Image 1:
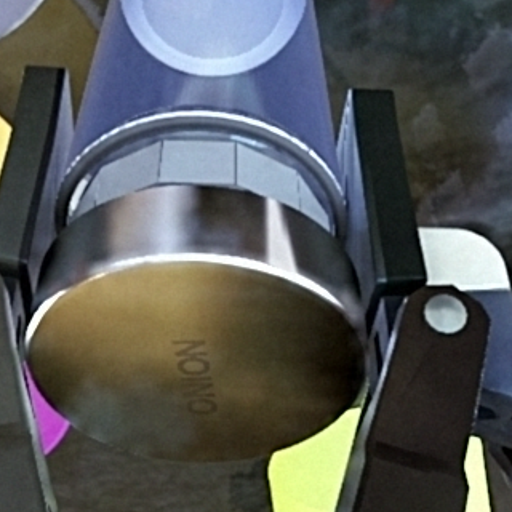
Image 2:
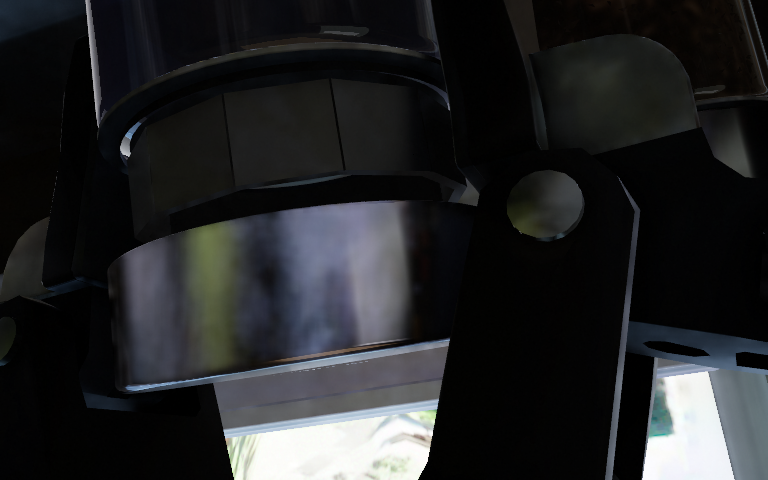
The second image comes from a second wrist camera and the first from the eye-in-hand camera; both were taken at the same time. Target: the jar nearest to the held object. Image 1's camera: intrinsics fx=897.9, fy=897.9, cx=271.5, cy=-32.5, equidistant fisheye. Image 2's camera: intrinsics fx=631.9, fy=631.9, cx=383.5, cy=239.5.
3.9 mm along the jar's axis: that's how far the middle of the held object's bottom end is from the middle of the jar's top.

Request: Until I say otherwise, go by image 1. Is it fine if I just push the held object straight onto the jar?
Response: Yes. It's lined up and straight, so guide it straight on.
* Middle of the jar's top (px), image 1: (198, 283)
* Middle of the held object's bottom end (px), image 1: (198, 304)
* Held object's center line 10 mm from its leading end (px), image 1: (196, 361)
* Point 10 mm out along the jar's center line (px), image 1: (196, 337)
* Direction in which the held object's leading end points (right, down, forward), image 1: [-0.03, -0.45, 0.89]
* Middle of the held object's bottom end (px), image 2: (311, 254)
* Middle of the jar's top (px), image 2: (307, 221)
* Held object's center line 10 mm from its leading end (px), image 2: (322, 341)
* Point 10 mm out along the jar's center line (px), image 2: (319, 306)
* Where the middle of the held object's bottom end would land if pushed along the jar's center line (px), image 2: (306, 222)
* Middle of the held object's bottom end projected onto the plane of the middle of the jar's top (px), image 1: (199, 283)
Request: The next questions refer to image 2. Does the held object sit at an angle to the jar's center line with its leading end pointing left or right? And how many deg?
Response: Right, 1 deg
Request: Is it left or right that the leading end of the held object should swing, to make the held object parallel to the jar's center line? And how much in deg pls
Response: Left, 1 deg
